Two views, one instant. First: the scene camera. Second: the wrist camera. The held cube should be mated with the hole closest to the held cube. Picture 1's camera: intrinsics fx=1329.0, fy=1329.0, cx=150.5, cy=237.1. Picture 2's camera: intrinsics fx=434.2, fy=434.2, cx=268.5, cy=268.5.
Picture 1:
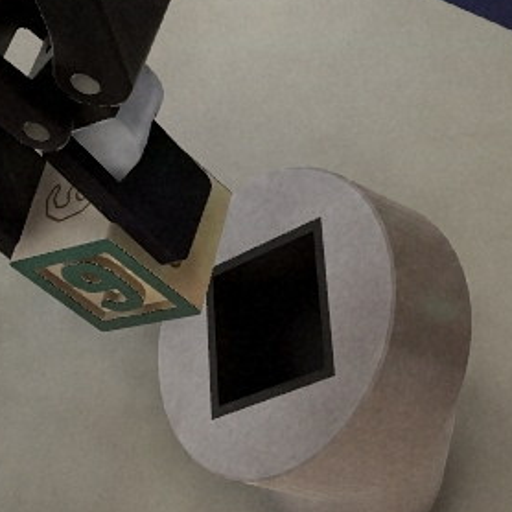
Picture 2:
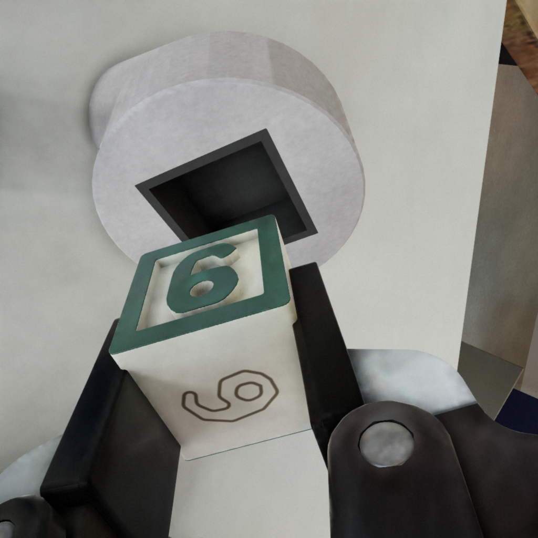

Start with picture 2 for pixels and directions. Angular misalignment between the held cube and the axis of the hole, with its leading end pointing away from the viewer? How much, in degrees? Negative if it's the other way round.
15
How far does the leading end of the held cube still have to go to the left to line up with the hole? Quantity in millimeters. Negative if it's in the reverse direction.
-0.6
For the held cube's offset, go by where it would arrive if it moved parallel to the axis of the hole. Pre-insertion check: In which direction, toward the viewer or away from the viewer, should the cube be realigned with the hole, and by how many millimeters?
Away from the viewer, 4.5 mm
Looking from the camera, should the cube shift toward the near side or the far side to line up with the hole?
Far side
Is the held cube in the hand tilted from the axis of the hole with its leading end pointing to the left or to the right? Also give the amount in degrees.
0°
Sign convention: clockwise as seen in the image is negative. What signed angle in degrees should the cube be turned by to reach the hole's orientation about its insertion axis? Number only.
8
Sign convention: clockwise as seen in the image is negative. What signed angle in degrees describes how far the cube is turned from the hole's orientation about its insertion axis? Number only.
-8
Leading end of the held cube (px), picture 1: [167, 264]
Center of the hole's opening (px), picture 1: [265, 319]
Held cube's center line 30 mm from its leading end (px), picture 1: [75, 190]
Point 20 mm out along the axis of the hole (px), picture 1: [204, 298]
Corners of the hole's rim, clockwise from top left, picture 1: [212, 276], [313, 230], [325, 367], [218, 406]
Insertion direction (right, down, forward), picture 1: [0.74, 0.28, 0.61]
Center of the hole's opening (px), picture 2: [232, 210]
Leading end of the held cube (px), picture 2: [230, 289]
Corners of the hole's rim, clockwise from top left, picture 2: [147, 189], [261, 141], [307, 230], [210, 264]
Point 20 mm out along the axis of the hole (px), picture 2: [232, 262]
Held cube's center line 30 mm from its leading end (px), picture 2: [231, 392]
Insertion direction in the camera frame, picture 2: [-0.06, -0.74, 0.67]
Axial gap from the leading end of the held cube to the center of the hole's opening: 32.3 mm
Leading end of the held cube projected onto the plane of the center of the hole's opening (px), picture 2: [230, 198]
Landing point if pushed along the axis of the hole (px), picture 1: [269, 300]
